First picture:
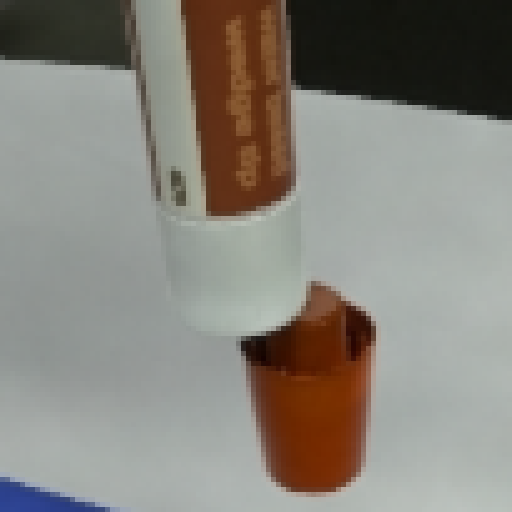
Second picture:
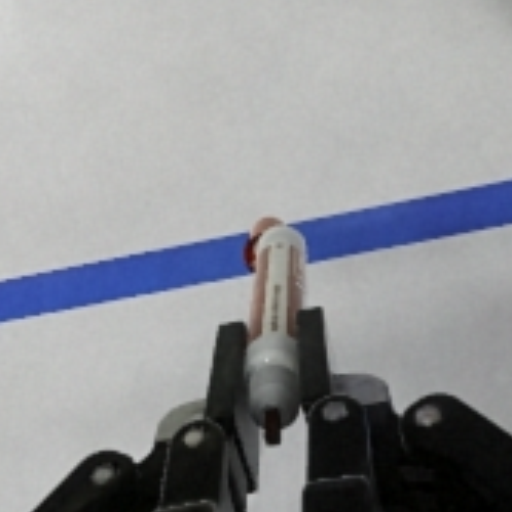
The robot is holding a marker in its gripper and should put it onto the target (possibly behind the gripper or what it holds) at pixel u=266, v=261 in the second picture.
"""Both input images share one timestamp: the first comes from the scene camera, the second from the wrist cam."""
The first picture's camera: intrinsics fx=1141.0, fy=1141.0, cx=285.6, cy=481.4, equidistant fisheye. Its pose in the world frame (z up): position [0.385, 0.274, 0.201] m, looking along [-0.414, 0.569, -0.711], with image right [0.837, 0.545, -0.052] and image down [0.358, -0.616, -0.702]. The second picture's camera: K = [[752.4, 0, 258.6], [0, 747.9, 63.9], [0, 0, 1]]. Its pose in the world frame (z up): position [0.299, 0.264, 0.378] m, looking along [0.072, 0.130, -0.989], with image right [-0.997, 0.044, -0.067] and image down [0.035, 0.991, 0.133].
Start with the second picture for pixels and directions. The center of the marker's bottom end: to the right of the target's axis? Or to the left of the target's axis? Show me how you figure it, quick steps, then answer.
Leading end at [281, 247], target at [266, 261]
Gap along the axis ≈ 2.4 mm
Pushed straight on, it lands at [282, 245]
Its miss has a component of 13.5 px right
Scale that way ≈ 2.73 px/mm
Offset = 13.5 / 2.73 = 4.9 mm
So: right

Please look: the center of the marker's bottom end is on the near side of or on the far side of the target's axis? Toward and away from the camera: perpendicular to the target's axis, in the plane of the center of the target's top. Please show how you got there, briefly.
The second picture: leading end at [281, 247], target at [266, 261]
The first picture: leading end at [239, 297], target at [305, 301]
Let g be the gap along the axis, d the offset away from the second picture's camera, and s the offset to the right in the second picture
s ≈ 5.0 mm
In the second picture it looks -5.5 mm out along the axis: 0.38 g + 0.92 d - 0.02 s = -5.5
In the first picture it looks 1.0 mm out along the axis: 0.81 g + 0.43 d + 0.41 s = 1.0
Solving: g = 2.3 mm, d = -6.8 mm
So: near side

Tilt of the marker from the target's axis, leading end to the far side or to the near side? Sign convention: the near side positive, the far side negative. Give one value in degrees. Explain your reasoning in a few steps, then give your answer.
Leading end at [281, 247]
50 mm back along its center line: [278, 310]
If it were straight, that would be at [275, 310]
The difference has a component of 1.1 px to the near side
At about 3.16 px/mm, that's 1.1 / 3.16 = 0.3 mm
Its rear end leans asin(0.3 / 50) = 0° that way
So: 0

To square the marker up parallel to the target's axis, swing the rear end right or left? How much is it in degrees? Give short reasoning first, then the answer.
Leading end at [281, 247]
50 mm back along its center line: [278, 310]
If it were straight, that would be at [275, 310]
The difference has a component of 3.1 px right
At about 3.37 px/mm, that's 3.1 / 3.37 = 0.9 mm
Its rear end leans asin(0.9 / 50) = 1° that way, so its leading end points left
So: 1° left

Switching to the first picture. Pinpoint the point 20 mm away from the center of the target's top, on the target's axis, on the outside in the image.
[298, 166]

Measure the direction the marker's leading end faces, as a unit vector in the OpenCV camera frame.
[0.07, 0.71, 0.70]

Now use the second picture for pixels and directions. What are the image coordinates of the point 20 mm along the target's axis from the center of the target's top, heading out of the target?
[263, 284]

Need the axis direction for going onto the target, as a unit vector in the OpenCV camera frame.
[0.07, -0.13, 0.99]

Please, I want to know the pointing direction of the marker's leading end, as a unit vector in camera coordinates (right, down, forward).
[0.05, -0.13, 0.99]

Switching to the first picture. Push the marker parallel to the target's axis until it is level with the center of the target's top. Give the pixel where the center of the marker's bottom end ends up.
[240, 312]

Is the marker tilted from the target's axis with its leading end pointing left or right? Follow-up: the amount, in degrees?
1° right
